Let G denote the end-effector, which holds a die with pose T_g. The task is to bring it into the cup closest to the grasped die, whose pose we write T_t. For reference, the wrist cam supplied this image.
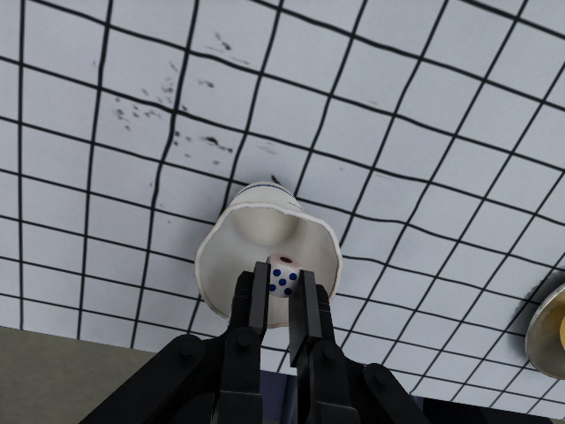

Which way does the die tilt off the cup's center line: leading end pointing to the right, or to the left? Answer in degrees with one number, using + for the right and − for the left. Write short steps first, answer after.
Leading end at (280,268)
10 mm back along its center line: (281,276)
If it were straight, that would be at (280,279)
The difference has a component of 0.9 px to the right
At about 2.09 px/mm, that's 0.9 / 2.09 = 0.4 mm
Its back end leans asin(0.4 / 10) = 2° that way, so its leading end points to the left
Answer: -2
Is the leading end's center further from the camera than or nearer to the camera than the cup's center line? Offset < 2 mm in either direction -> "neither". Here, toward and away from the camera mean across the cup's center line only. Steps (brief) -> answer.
Leading end at (280,268), cup at (272,271)
Gap along the axis ≈ 2.5 mm
Pushed straight in, it lands at (279,265)
Its miss has a component of 5.9 px nearer to the camera
Scale that way ≈ 1.63 px/mm
Offset = 5.9 / 1.63 = 3.6 mm
Answer: Nearer
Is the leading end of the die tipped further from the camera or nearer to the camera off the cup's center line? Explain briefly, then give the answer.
Leading end at (280,268)
10 mm back along its center line: (281,276)
If it were straight, that would be at (280,279)
The difference has a component of 3.0 px nearer to the camera
At about 1.74 px/mm, that's 3.0 / 1.74 = 1.7 mm
Its back end leans asin(1.7 / 10) = 10° that way, so its leading end points further from the camera
Answer: Further
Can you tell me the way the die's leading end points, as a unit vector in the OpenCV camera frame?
[-0.08, -0.24, 0.97]
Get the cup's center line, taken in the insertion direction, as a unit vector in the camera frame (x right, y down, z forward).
[-0.04, -0.41, 0.91]
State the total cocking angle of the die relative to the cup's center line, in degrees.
10°
